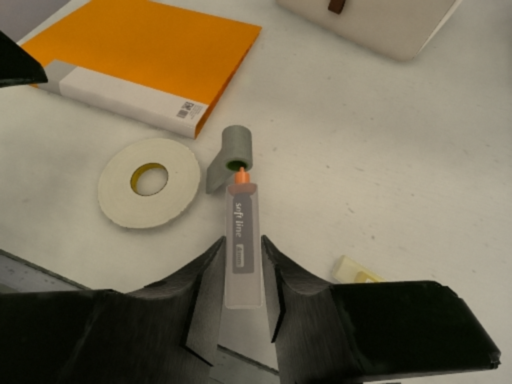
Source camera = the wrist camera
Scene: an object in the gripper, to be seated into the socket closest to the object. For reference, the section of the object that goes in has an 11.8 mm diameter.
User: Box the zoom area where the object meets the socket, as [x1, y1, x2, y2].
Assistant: [210, 120, 310, 220]
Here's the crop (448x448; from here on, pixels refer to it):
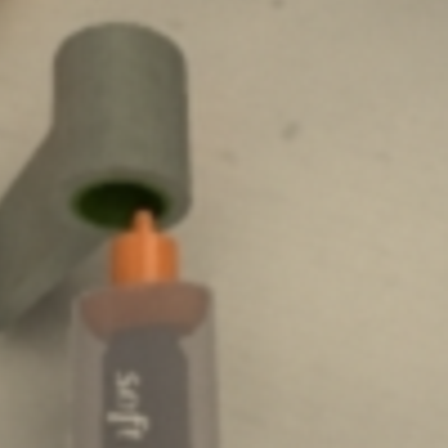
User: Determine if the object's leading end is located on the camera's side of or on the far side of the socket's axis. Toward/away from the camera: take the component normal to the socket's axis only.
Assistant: Camera's side
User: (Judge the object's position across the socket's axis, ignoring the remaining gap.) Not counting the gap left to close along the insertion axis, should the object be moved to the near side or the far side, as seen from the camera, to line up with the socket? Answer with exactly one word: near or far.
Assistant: far
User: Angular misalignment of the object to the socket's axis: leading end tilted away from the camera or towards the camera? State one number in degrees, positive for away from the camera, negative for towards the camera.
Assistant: -2
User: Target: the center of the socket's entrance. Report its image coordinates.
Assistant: [121, 205]
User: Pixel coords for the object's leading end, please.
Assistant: [143, 211]
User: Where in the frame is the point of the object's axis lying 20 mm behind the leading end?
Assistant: [145, 316]
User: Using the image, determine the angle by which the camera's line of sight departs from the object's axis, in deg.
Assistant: 62
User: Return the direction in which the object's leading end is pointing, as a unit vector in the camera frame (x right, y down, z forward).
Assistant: [-0.04, -0.94, 0.35]
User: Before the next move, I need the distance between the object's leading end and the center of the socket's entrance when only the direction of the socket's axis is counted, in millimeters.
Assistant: 4.6
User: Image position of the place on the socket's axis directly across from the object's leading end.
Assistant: [121, 227]
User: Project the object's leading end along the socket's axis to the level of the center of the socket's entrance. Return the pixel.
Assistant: [142, 189]
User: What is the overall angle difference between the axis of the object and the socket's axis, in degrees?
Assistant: 2
